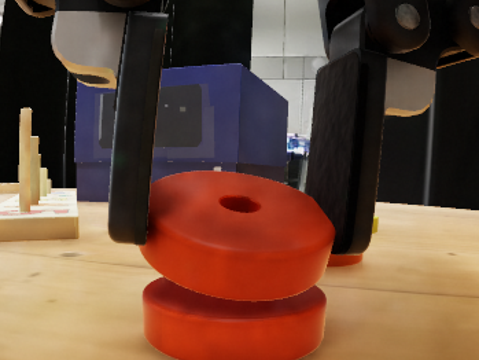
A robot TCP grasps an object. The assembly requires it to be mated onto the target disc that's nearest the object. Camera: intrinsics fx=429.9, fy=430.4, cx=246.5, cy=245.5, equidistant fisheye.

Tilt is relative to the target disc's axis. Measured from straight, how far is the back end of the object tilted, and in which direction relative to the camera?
18°, toward the camera
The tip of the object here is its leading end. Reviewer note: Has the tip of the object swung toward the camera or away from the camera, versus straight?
The tip has swung 18° away from the camera.
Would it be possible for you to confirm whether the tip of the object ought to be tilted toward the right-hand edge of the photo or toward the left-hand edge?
It ought to be tilted toward the right-hand edge.
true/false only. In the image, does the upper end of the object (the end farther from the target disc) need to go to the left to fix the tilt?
true
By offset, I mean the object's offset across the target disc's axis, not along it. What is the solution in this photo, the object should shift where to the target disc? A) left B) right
B
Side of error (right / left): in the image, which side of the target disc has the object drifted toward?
Left
